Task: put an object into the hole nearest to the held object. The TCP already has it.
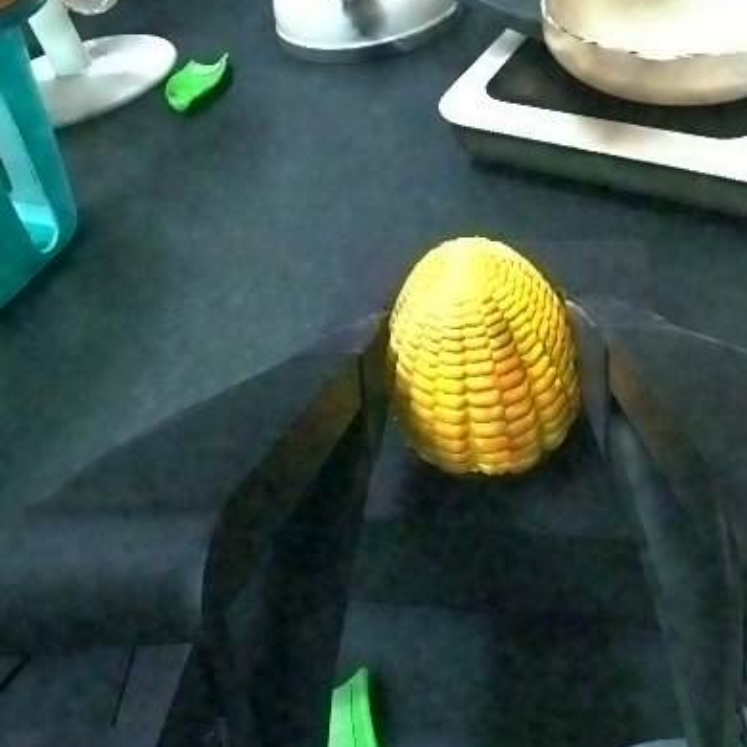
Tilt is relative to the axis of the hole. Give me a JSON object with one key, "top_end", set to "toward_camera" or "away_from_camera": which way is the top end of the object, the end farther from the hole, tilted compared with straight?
{"top_end": "toward_camera"}

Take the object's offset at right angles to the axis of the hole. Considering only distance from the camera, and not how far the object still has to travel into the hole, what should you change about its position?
Move it farther from the camera

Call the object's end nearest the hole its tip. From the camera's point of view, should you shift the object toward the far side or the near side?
The far side
